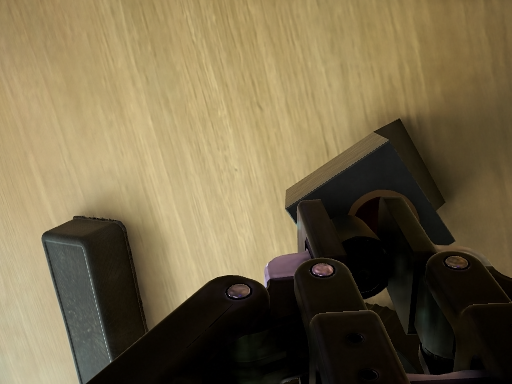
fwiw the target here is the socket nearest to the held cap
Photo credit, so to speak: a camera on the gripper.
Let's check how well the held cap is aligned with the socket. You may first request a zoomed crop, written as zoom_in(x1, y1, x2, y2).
zoom_in(190, 100, 420, 330)
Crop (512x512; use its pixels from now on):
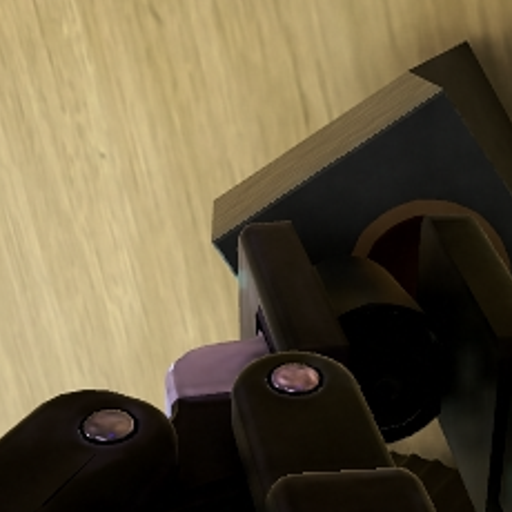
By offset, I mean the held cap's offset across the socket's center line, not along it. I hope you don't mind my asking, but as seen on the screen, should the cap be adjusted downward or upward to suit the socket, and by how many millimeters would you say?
Upward, 3.4 mm
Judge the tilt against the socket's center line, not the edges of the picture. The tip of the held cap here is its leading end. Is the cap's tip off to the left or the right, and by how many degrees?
The left, 6°
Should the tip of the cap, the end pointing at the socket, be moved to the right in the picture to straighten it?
Yes
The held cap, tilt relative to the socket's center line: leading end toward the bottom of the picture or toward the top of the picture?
up
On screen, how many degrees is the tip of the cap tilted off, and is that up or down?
7°, up
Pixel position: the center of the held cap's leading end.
(344, 308)
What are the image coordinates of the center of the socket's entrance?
(428, 279)
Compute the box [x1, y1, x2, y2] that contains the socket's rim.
[362, 214, 495, 343]
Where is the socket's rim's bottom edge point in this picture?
(426, 343)
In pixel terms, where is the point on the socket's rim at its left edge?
(361, 278)
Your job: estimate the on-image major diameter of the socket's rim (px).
134
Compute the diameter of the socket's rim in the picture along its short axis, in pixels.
127
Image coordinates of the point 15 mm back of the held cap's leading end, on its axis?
(366, 350)
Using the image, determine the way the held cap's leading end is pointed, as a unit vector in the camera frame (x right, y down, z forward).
[-0.04, -0.28, 0.96]
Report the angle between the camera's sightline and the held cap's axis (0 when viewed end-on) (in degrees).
23
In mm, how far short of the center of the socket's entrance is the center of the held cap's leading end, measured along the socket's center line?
3.5 mm
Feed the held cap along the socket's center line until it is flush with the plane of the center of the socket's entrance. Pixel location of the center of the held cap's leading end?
(341, 302)
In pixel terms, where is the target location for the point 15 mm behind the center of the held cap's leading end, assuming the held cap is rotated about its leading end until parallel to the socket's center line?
(354, 337)
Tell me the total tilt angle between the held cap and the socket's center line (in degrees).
9
